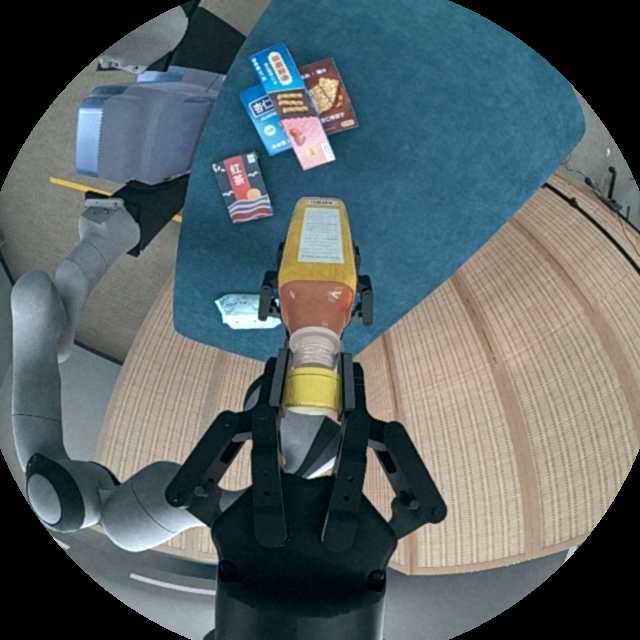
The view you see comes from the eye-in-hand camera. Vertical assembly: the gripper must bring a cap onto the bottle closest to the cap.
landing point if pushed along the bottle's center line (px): (314, 370)
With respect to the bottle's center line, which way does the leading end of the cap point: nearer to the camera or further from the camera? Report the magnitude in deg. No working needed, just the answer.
nearer, 8°
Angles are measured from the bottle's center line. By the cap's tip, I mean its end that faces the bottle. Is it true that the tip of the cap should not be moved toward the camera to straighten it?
Yes
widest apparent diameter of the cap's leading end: 52 px
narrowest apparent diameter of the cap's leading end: 17 px
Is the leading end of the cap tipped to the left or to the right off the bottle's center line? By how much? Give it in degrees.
right, 2°
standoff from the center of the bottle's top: 3 mm
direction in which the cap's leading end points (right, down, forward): [0.05, -0.85, 0.53]
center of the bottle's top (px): (313, 372)
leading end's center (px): (313, 375)
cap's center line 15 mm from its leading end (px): (312, 400)
